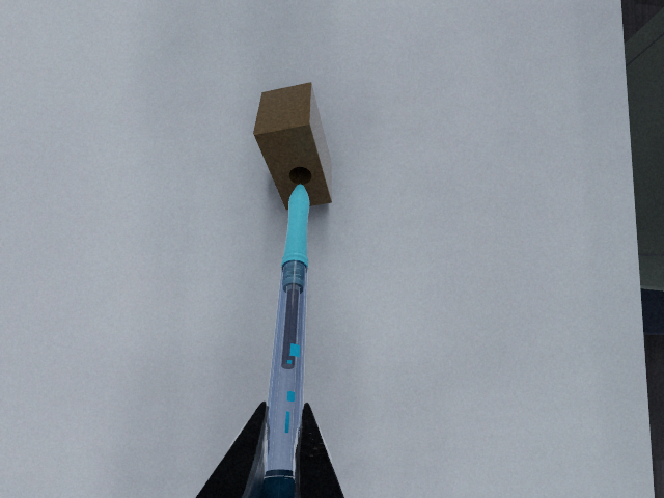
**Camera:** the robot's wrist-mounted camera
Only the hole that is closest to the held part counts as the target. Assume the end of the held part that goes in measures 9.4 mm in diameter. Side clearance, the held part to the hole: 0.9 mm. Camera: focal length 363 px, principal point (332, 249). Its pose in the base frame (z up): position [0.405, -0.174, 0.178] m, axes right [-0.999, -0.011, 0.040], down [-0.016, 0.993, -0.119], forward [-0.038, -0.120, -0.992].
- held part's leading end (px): (300, 181)
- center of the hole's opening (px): (300, 175)
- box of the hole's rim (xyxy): [289, 166, 311, 184]
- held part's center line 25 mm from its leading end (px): (298, 215)
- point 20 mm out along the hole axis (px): (298, 204)
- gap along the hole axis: 0.63 cm
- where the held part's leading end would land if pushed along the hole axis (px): (301, 172)

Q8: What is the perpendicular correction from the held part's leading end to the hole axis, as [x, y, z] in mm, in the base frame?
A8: [0.4, 1.0, -1.6]

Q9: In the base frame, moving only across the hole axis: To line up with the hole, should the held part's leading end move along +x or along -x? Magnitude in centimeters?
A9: 0.04 cm +x

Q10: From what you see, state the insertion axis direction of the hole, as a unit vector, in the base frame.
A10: [0.00, -0.85, -0.53]

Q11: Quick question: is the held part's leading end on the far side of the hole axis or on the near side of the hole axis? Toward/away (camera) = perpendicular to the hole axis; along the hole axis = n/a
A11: near side

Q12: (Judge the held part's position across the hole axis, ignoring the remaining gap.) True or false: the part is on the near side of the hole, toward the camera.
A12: True

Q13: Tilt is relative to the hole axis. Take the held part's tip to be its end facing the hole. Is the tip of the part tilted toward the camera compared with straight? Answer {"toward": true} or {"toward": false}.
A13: {"toward": false}

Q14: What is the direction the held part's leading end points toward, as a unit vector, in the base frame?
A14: [0.00, -0.81, -0.59]
